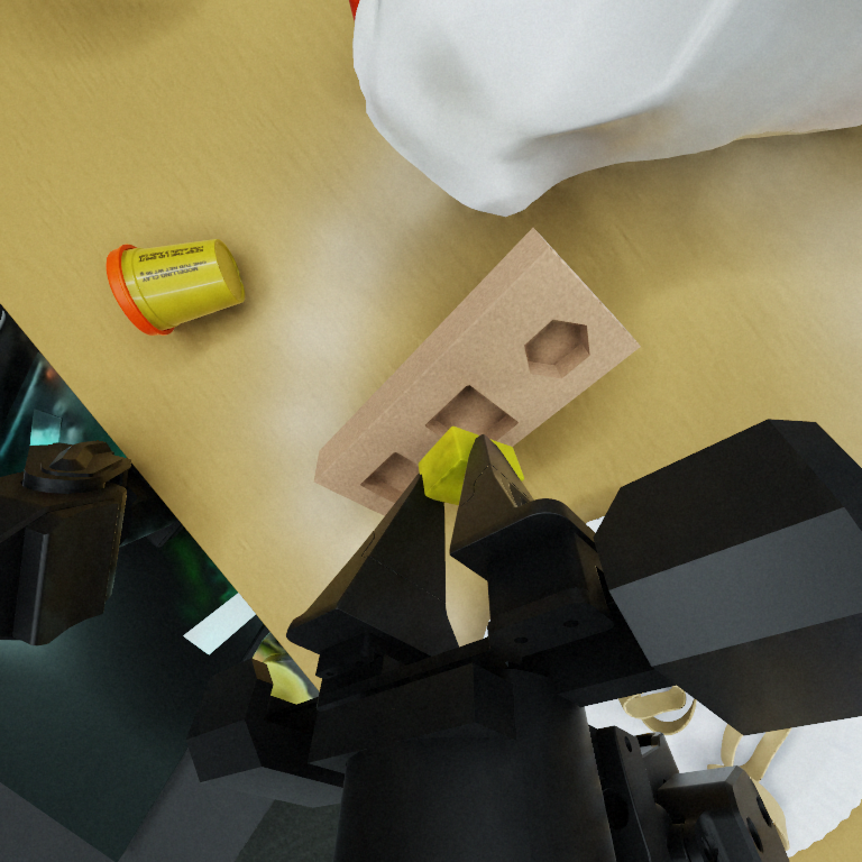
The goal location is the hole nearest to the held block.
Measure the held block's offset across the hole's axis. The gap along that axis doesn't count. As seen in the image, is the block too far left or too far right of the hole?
Too far left

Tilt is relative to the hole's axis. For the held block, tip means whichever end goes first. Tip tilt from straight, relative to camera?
9° toward the camera.

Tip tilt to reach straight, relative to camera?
9° away from the camera.

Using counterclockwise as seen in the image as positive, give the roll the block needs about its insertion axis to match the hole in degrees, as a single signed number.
-10
